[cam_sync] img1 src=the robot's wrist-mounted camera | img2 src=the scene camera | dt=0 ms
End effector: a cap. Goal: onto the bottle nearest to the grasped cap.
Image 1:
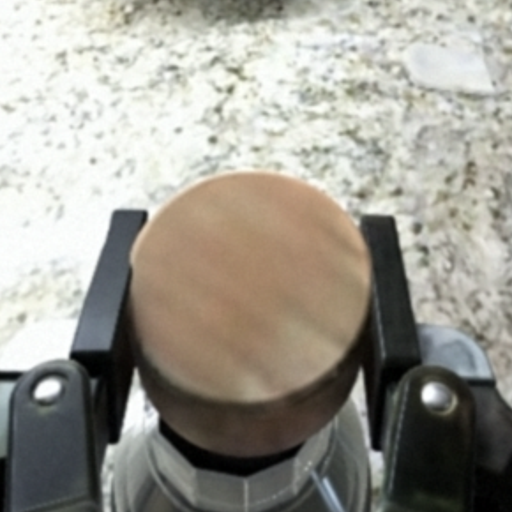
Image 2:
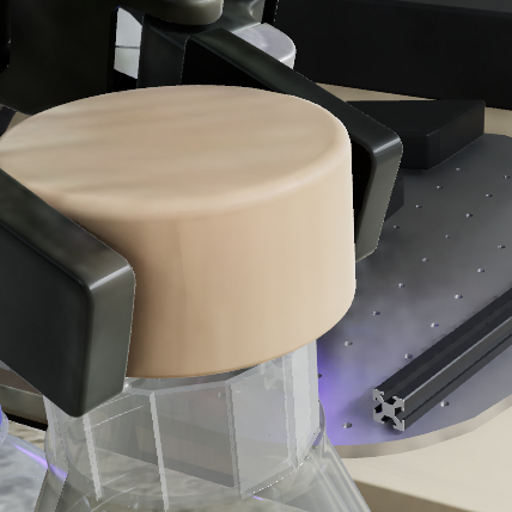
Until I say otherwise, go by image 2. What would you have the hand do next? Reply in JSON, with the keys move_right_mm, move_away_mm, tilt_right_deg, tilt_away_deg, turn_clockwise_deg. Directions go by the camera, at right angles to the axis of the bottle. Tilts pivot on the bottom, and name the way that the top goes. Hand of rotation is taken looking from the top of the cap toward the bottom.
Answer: {"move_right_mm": -2.3, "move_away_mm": 5.5, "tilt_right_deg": 0, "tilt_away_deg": -1, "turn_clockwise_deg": 0}
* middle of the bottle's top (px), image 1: (239, 371)
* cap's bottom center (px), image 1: (250, 329)
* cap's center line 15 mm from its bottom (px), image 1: (250, 293)
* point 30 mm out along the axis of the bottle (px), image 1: (238, 300)
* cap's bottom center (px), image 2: (188, 295)
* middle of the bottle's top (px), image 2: (175, 320)
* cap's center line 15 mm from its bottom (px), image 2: (176, 194)
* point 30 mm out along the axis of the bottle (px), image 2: (151, 122)
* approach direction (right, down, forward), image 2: [0.00, 0.85, 0.53]
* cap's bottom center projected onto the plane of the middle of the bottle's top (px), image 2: (193, 337)
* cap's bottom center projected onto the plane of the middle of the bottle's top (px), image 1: (250, 344)
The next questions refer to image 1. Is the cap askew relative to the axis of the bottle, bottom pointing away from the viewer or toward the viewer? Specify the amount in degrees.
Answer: 1° away
